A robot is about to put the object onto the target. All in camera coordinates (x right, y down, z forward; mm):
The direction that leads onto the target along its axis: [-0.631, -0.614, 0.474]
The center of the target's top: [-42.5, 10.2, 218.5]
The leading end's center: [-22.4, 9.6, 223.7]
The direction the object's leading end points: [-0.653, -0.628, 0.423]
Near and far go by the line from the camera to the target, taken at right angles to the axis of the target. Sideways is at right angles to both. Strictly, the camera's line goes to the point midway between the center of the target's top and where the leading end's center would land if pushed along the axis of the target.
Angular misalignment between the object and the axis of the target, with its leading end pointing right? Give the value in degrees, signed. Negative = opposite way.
-1

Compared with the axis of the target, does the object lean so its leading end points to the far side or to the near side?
Near side

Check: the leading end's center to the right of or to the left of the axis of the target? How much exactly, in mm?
16 mm right

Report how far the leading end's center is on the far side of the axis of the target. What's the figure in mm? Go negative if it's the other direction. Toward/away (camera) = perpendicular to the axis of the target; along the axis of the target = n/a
9
